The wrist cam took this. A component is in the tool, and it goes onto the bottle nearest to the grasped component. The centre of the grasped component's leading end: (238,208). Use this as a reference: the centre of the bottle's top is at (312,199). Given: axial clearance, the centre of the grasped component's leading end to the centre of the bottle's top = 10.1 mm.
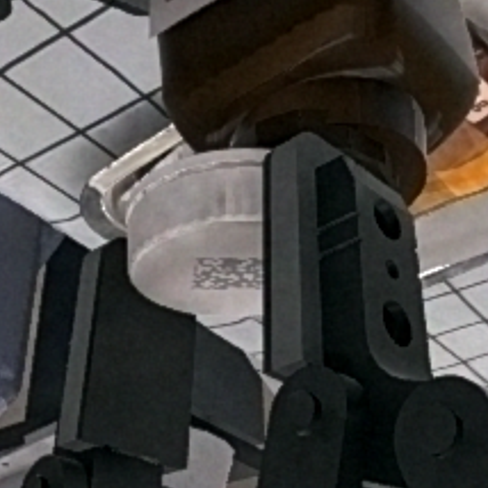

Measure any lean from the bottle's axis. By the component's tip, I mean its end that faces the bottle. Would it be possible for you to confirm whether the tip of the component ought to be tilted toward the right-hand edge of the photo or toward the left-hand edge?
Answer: It ought to be tilted toward the right-hand edge.
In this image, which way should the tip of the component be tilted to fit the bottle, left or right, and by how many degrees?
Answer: Right, 2 degrees
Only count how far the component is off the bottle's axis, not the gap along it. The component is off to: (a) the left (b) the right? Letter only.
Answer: a
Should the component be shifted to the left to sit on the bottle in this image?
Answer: No
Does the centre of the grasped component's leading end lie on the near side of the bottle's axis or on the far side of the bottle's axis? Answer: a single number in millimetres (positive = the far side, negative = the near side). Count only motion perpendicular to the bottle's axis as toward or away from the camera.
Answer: -12.4
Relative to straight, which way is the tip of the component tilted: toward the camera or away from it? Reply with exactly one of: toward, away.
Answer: toward
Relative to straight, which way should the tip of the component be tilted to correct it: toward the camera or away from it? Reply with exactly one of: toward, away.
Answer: away
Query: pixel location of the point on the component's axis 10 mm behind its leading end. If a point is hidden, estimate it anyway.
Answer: (241,260)
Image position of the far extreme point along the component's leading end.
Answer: (244,257)
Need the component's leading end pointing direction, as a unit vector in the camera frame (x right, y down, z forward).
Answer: [-0.05, -0.87, 0.49]
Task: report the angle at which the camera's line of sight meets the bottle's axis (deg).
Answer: 54
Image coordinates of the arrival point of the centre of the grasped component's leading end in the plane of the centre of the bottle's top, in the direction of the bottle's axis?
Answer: (237,163)
